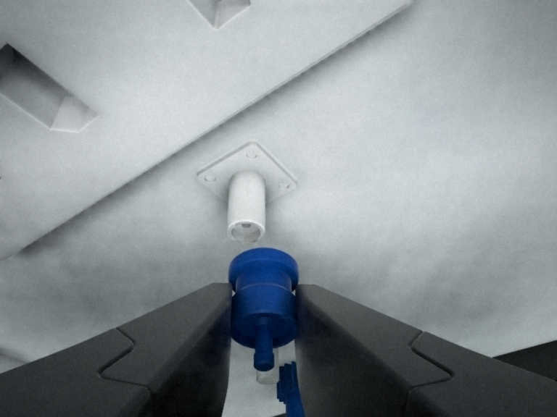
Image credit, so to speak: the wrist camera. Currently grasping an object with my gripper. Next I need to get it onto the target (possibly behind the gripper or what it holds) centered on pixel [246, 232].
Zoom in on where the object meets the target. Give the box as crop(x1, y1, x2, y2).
crop(120, 130, 370, 380)
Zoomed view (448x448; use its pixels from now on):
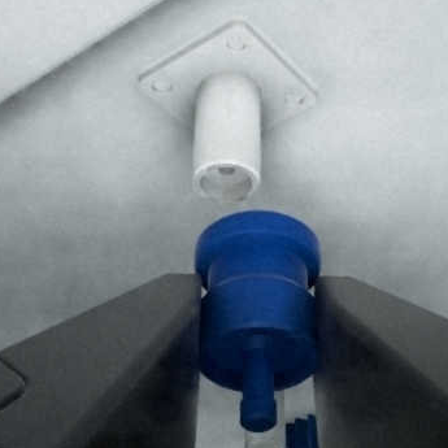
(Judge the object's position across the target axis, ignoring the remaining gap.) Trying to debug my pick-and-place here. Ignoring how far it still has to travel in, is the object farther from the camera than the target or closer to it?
Farther
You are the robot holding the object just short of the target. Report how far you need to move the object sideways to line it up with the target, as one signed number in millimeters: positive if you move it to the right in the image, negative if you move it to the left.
-3.8 mm
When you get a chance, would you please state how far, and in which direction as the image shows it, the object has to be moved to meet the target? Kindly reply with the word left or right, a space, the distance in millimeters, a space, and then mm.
left 3.8 mm
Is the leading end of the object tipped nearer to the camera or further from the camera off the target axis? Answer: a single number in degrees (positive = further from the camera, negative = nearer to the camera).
5
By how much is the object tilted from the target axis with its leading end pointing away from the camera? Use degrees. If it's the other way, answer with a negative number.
5
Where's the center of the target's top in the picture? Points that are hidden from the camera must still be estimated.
[226, 184]
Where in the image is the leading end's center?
[257, 249]
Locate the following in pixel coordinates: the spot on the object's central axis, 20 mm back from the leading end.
[258, 405]
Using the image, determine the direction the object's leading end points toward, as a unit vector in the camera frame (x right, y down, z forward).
[-0.02, -0.69, 0.72]
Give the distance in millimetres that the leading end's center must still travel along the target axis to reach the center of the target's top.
7.7 mm
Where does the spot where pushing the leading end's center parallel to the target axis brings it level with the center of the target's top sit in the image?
[257, 196]
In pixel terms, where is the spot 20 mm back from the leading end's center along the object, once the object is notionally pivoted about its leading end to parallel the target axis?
[258, 413]
